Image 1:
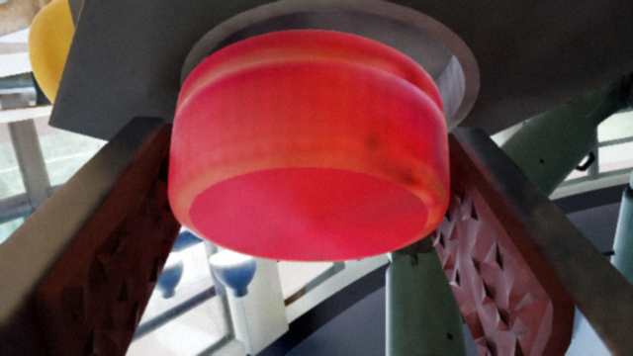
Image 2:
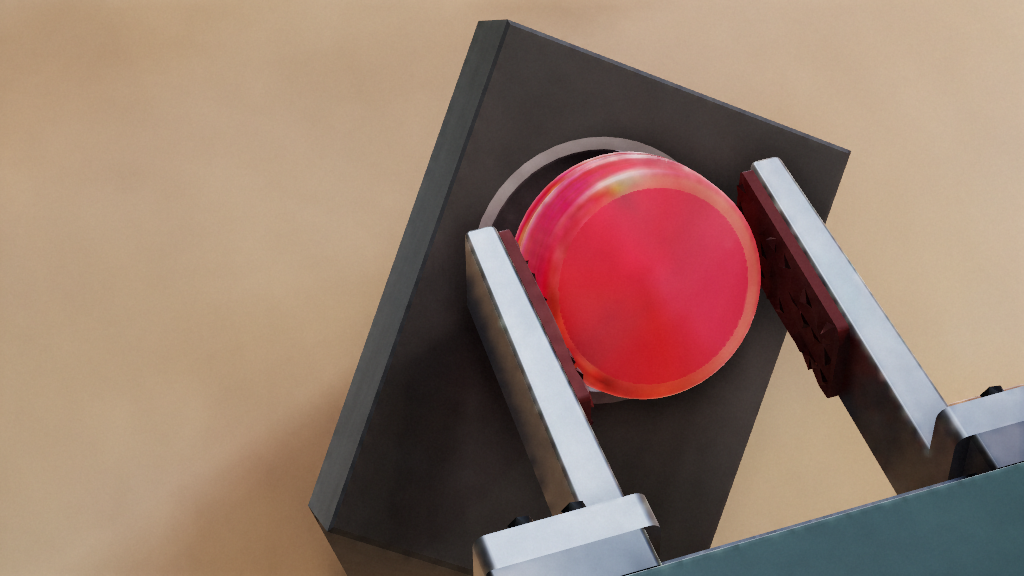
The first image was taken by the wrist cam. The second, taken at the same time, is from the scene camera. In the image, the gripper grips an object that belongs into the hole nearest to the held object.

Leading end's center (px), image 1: (310, 124)
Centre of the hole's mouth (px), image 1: (328, 105)
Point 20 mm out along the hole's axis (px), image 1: (328, 222)
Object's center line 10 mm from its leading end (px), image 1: (309, 179)
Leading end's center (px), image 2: (622, 268)
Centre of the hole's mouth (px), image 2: (601, 271)
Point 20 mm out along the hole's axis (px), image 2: (635, 283)
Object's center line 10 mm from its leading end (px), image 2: (640, 279)
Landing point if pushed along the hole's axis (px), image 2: (616, 266)
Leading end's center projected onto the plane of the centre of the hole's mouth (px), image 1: (310, 105)
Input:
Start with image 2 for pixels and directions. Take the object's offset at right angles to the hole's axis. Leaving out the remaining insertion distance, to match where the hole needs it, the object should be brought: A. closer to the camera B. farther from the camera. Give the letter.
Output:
A
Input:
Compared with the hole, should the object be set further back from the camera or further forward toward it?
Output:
Further forward
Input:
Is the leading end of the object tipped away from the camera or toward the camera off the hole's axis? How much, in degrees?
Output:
Toward, 2°
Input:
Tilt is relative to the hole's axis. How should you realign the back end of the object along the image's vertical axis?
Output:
Tilt it up
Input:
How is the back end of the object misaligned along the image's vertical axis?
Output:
Tilted down
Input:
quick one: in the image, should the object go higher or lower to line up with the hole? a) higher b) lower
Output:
b
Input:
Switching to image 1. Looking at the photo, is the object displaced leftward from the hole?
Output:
Yes
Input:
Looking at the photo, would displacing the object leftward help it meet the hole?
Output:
No
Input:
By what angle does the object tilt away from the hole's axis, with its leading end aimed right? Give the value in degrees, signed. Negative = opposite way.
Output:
0
